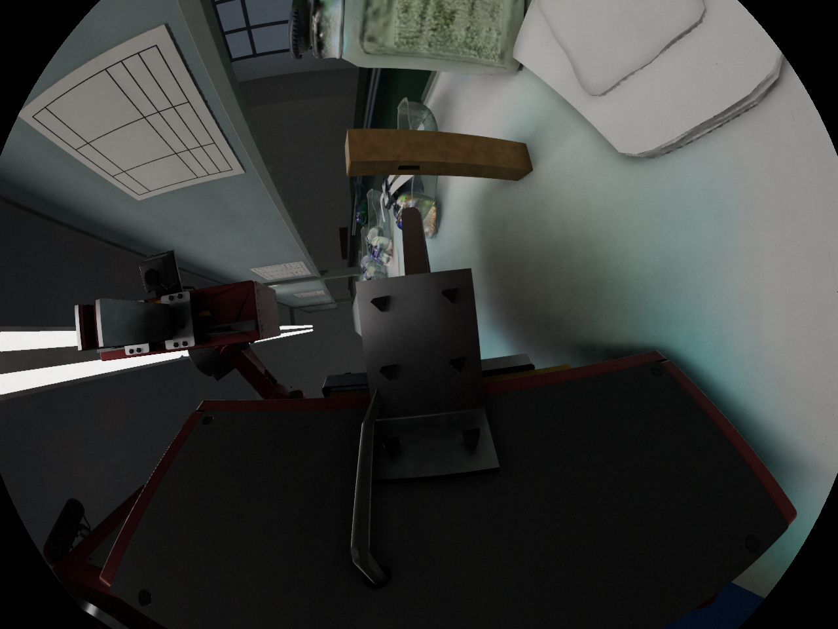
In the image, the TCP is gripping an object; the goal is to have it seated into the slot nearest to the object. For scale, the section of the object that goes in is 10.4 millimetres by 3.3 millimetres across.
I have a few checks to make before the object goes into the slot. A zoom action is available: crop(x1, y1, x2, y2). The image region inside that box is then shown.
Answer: crop(330, 130, 490, 290)
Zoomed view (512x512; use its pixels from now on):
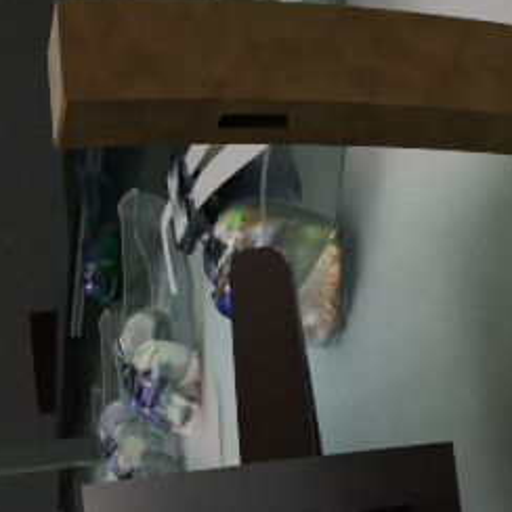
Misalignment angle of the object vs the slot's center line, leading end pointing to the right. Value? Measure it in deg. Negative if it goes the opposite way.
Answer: 1.4
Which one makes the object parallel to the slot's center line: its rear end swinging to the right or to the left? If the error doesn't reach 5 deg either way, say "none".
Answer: none
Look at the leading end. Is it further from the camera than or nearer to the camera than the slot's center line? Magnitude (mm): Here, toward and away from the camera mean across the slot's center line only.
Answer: 8.3 mm further
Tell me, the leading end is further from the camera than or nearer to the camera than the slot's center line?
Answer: further
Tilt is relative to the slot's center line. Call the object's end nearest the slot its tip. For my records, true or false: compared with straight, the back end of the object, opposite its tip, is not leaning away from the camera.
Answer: False
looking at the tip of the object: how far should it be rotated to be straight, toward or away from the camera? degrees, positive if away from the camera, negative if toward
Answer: +16.5°
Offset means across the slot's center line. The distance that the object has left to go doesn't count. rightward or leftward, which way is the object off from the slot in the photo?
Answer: leftward
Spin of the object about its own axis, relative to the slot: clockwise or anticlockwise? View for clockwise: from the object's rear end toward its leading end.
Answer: anticlockwise
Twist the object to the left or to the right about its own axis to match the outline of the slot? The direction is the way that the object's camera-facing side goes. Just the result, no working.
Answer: right
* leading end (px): (259, 247)
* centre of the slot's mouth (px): (256, 121)
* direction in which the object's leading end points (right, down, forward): [-0.11, -0.95, -0.29]
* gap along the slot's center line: 17.5 mm
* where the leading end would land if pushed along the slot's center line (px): (245, 146)
